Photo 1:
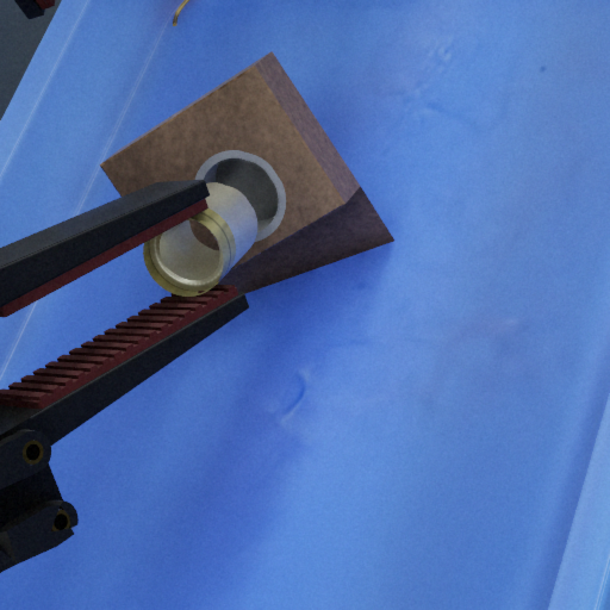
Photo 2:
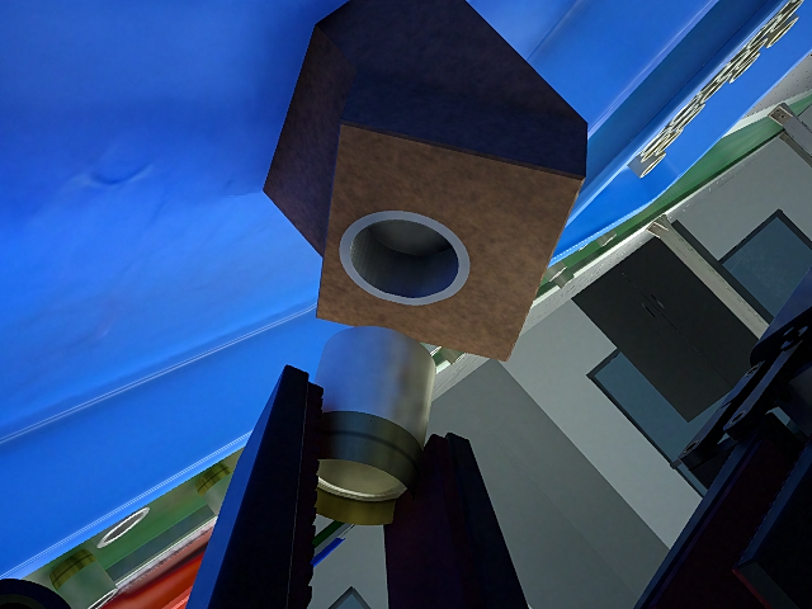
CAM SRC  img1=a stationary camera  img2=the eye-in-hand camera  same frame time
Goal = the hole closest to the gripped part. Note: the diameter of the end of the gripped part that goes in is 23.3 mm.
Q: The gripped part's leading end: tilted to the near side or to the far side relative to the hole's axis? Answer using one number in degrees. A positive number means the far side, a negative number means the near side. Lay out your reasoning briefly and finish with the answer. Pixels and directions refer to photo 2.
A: Leading end at (379, 362)
30 mm back along its center line: (349, 494)
If it were straight, that would be at (348, 493)
The difference has a component of 0.0 px to the near side
At about 2.68 px/mm, that's 0.0 / 2.68 = 0.0 mm
Its tail end leans asin(0.0 / 30) = 0° that way
So: 0

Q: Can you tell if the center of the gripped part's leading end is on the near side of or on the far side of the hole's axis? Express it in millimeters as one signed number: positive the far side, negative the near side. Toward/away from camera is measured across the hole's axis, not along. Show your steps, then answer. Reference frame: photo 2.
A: Photo 2: leading end at (379, 362), hole at (404, 260)
Photo 1: leading end at (219, 221), hole at (239, 197)
Let g be the gap along the axis, d the offset away from photo 2's camera, and s the offset to the right in photo 2
s ≈ -0.2 mm
In photo 2 it looks 21.1 mm out along the axis: 0.72 g + 0.69 d = 21.1
In photo 1 it looks 9.0 mm out along the axis: 0.44 g - 0.88 d - 0.2 s = 9.0
Solving: g = 26.4 mm, d = 3.0 mm
So: 3.0

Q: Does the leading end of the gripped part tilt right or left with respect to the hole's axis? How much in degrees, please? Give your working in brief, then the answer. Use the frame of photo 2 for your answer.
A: Leading end at (379, 362)
30 mm back along its center line: (349, 494)
If it were straight, that would be at (348, 493)
The difference has a component of 1.1 px right
At about 5.59 px/mm, that's 1.1 / 5.59 = 0.2 mm
Its tail end leans asin(0.2 / 30) = 0° that way
So: 0°
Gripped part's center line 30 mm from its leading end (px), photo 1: (183, 256)
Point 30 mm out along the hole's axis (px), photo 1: (206, 230)
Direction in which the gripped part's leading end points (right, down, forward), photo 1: [0.28, -0.36, 0.89]
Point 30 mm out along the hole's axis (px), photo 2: (379, 368)
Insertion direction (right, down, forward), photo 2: [0.16, -0.74, 0.65]
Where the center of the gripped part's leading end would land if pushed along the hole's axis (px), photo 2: (401, 269)
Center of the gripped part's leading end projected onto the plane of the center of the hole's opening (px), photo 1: (247, 192)
